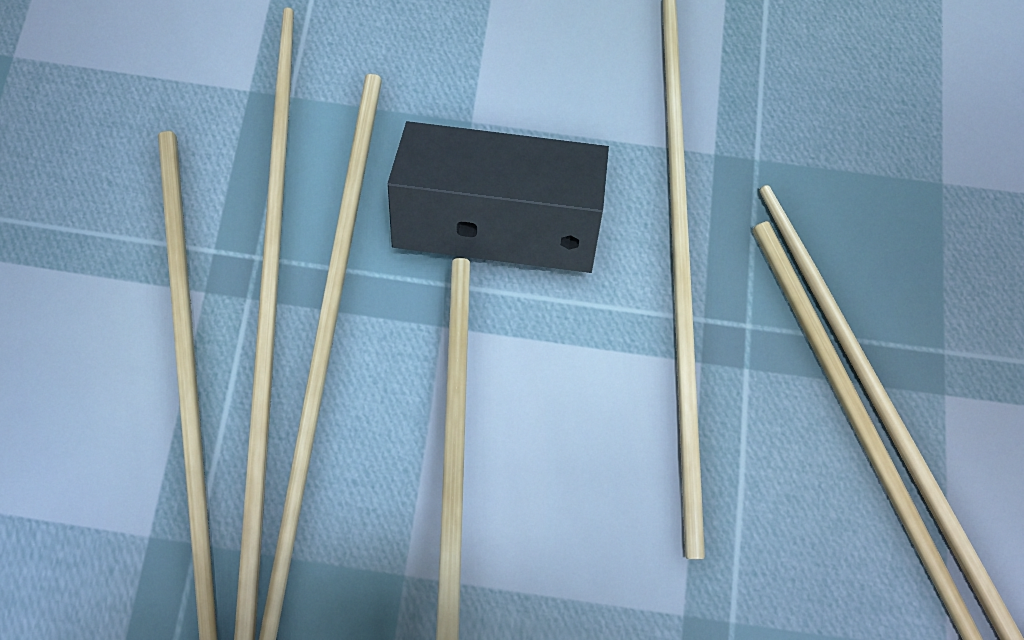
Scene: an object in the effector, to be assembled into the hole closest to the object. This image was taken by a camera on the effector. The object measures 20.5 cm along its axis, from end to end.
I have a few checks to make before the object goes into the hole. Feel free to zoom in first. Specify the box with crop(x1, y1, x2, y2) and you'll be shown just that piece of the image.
crop(390, 170, 540, 320)
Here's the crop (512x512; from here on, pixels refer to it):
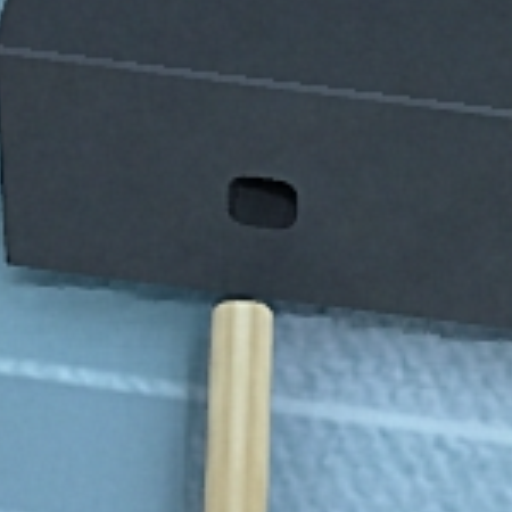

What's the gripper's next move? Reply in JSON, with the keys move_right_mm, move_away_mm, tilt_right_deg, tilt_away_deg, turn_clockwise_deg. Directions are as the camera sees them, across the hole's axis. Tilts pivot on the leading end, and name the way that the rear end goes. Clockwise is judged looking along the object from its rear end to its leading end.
{"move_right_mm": -0.4, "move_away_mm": -6.3, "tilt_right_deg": -7, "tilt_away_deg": 1, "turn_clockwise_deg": 0}

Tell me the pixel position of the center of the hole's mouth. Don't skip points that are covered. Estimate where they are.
[262, 203]

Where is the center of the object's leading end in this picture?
[242, 318]

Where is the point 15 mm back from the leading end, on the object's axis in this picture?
[237, 454]

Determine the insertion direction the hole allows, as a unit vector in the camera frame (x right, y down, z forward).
[0.12, -0.77, 0.63]

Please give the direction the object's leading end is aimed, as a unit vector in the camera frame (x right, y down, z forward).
[-0.01, -0.77, 0.63]

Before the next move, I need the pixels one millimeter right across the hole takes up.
11.9

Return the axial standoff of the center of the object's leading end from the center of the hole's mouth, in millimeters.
8 mm

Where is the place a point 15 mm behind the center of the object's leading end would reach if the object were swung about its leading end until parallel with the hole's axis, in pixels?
[213, 453]

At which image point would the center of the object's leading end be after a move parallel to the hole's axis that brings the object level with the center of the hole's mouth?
[256, 254]
